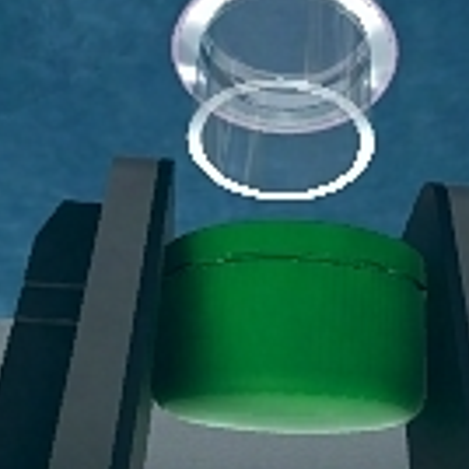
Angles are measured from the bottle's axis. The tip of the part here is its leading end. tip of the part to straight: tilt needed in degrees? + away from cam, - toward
+15.0°
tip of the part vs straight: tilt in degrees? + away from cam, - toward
-15.0°
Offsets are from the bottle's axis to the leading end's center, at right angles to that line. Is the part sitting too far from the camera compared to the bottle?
No
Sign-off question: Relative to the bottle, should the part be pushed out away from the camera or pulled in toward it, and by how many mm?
Out away from the camera, 2 mm
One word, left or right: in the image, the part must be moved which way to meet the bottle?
left
